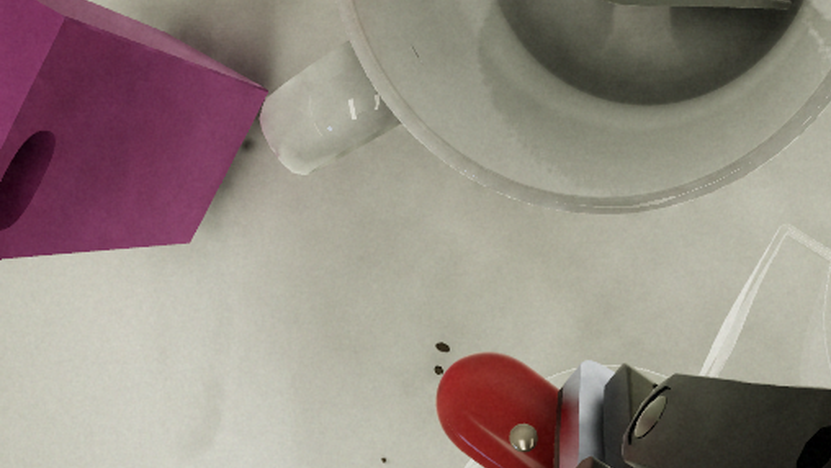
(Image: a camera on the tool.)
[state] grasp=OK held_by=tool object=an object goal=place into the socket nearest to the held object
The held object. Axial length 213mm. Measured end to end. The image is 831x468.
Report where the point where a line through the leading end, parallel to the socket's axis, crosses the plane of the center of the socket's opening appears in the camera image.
(51, 149)
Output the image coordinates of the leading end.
(445, 372)
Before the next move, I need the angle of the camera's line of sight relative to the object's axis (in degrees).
84.8
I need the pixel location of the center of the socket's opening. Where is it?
(21, 181)
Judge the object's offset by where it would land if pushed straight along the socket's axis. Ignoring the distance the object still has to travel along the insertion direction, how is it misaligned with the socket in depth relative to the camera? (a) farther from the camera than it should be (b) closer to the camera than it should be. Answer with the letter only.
a
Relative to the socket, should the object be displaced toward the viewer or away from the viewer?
Toward the viewer
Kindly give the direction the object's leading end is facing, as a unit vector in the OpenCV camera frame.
[-0.81, -0.58, 0.08]
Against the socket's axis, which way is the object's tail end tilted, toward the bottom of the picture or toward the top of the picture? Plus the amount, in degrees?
6.6 degrees down
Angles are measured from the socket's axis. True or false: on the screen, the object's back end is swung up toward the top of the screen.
False
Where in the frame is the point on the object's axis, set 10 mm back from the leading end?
(493, 407)
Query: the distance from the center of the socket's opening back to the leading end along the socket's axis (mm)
77
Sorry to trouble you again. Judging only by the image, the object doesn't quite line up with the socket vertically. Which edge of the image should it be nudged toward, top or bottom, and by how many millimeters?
Bottom, 7 mm
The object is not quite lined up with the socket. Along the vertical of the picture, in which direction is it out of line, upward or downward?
Upward
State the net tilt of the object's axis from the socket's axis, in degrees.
7.0
